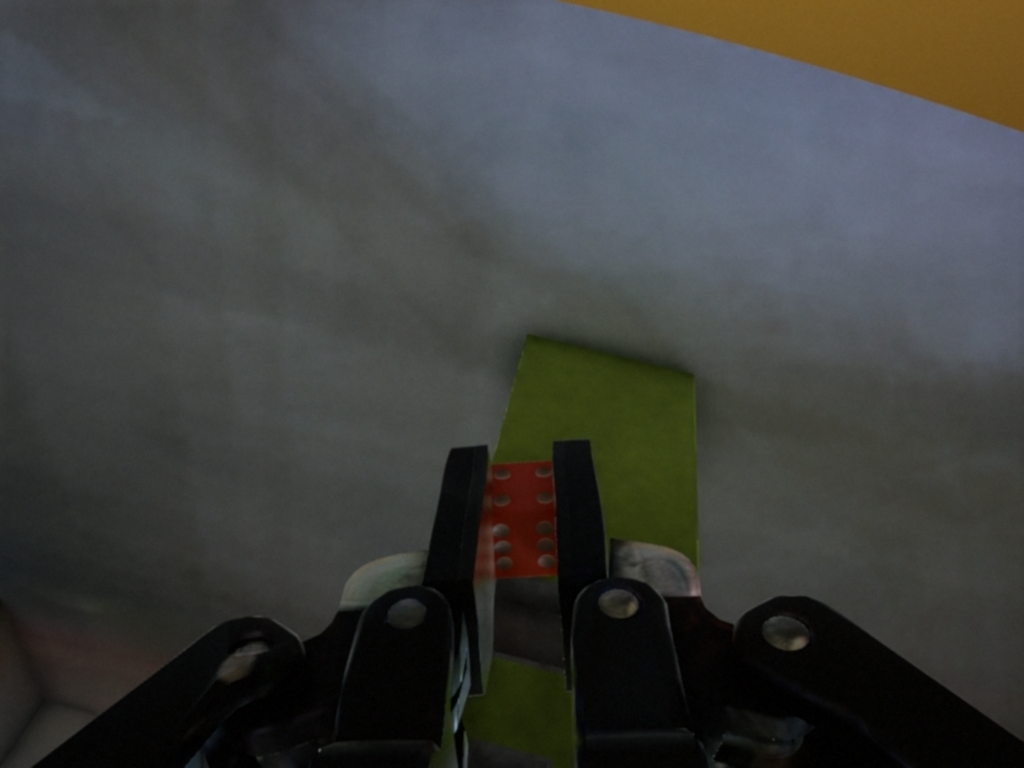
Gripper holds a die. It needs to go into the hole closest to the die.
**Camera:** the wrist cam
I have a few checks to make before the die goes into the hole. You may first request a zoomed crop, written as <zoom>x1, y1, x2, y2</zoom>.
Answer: <zoom>370, 440, 650, 720</zoom>
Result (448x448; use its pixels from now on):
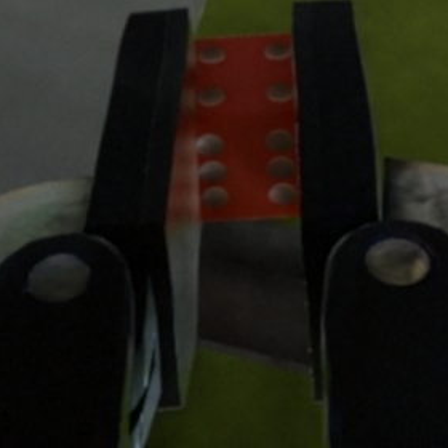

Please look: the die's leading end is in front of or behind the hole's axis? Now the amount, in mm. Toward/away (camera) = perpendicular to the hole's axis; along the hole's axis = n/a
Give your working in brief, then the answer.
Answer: Leading end at (250,175), hole at (262,287)
Gap along the axis ≈ 15.2 mm
Pushed straight in, it lands at (227,253)
Its miss has a component of 20.4 px away from the viewer
Scale that way ≈ 7.0 px/mm
Offset = 20.4 / 7.0 = 2.9 mm
Final answer: 2.9 mm behind

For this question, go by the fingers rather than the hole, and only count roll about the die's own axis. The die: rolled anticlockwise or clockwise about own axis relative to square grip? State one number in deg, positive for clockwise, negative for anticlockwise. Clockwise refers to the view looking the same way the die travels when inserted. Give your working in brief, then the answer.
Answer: Across its leading end, its midline runs from (186,179) to (314,172)
Square in the fingers, that would run from (186,178) to (315,173)
So it's rolled about 1° anticlockwise
Final answer: -1

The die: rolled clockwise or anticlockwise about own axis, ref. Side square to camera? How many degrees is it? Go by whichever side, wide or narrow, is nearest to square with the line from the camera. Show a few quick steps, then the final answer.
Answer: Across its leading end, its midline runs from (186,179) to (314,172)
Square to the camera, that would run from (185,181) to (314,170)
So it's rolled about 2° clockwise
Final answer: 2° clockwise

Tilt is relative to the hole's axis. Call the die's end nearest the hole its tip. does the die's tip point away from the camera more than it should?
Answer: no

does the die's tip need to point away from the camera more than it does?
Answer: yes

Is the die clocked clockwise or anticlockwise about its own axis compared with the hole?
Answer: Anticlockwise

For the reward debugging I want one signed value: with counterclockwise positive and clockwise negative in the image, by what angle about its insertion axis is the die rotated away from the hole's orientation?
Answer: 9°
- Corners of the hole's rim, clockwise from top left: (205,211), (340,245), (325,370), (177,332)
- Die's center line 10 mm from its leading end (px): (244,106)
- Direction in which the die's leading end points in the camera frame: [0.07, 0.86, 0.50]
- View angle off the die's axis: 48°
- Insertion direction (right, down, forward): [-0.17, 0.76, 0.63]
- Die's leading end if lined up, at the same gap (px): (287,209)
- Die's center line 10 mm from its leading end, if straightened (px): (266,118)
